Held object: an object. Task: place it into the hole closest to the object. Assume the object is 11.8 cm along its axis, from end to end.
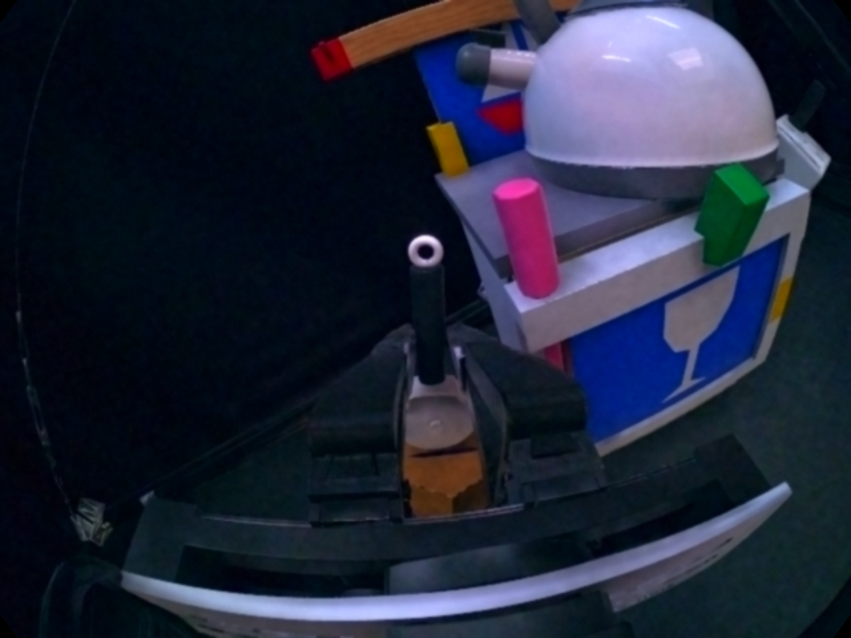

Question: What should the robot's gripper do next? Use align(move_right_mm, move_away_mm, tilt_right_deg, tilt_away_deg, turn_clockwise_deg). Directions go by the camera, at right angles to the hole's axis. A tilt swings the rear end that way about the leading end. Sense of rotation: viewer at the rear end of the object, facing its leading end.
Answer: align(4.3, 1.5, -1, 1, 0)
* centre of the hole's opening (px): (445, 452)
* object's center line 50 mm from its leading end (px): (434, 380)
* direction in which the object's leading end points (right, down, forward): [0.05, 0.86, 0.51]
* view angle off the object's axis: 38 degrees
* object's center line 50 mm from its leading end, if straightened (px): (433, 378)
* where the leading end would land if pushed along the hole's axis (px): (437, 455)
